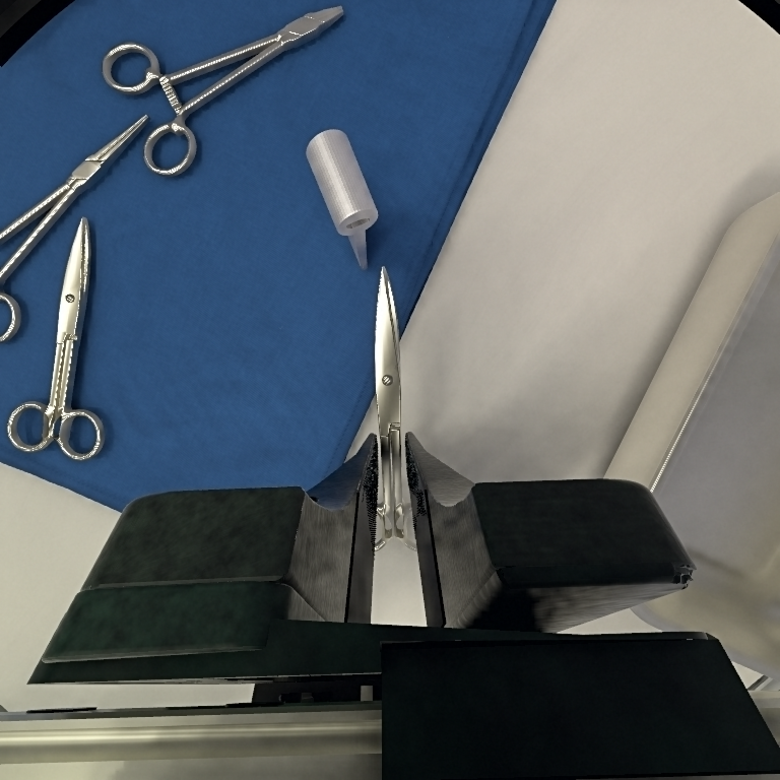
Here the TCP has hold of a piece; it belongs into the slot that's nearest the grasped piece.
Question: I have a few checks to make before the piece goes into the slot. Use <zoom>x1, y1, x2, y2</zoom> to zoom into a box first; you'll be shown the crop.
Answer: <zoom>260, 180, 460, 380</zoom>
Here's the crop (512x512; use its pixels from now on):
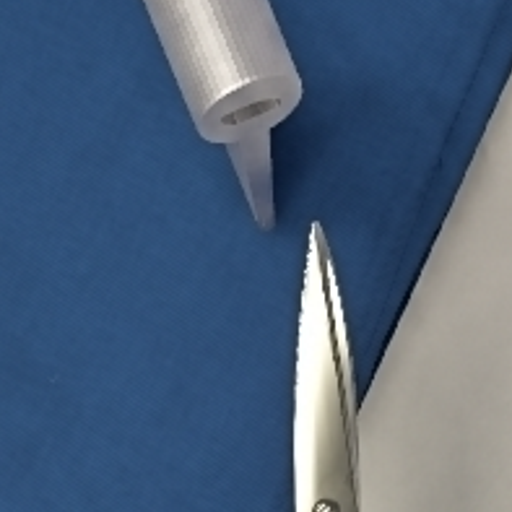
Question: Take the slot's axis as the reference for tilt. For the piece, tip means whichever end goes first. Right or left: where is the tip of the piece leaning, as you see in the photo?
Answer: right
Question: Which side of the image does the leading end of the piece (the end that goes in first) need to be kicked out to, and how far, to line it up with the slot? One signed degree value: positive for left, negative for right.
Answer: 21°
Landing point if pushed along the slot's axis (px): (268, 104)
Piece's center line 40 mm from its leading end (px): (326, 470)
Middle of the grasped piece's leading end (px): (315, 221)
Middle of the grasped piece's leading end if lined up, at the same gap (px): (298, 228)
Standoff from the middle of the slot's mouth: 19.4 mm
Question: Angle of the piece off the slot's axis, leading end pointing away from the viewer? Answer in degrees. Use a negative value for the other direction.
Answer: -11
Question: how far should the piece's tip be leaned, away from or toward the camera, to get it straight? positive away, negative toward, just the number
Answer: +11°
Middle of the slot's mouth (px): (250, 111)
